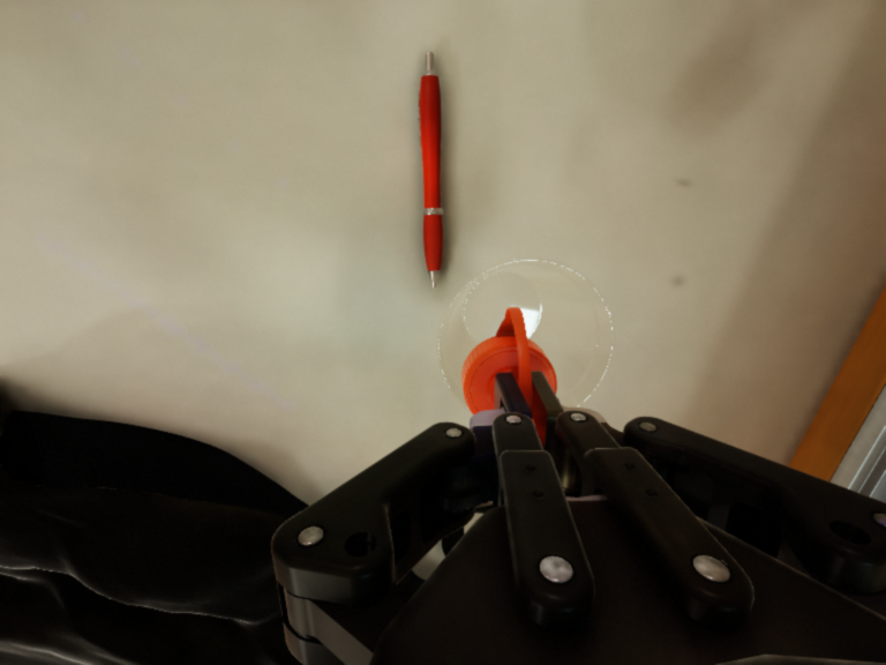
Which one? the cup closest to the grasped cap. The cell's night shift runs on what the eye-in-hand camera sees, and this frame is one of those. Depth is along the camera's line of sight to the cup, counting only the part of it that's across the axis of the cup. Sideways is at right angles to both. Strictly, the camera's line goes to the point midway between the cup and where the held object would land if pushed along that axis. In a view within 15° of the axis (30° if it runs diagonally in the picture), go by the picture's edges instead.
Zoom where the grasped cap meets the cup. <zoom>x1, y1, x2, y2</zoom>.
<zoom>300, 150, 720, 570</zoom>
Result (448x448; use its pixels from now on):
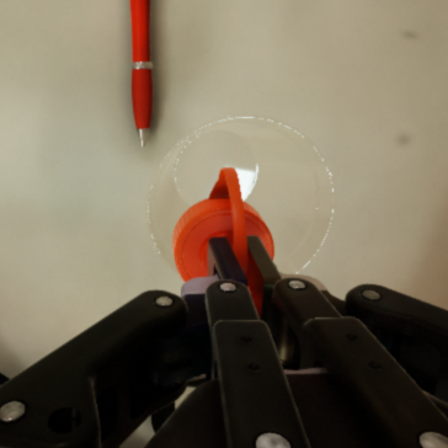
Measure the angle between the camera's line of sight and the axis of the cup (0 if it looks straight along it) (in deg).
22
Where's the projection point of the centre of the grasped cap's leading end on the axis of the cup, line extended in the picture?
(252,229)
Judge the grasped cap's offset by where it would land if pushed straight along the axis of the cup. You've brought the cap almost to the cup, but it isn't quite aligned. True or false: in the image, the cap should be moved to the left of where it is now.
False
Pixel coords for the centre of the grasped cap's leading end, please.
(219,239)
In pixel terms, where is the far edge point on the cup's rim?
(279,283)
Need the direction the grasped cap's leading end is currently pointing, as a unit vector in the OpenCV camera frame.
[-0.01, -0.29, 0.96]
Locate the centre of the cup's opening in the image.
(240,210)
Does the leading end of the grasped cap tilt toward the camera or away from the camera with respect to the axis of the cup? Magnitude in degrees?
0 deg
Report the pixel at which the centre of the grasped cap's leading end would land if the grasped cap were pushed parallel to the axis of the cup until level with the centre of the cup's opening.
(211,220)
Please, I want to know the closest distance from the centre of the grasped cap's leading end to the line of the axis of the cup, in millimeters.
15
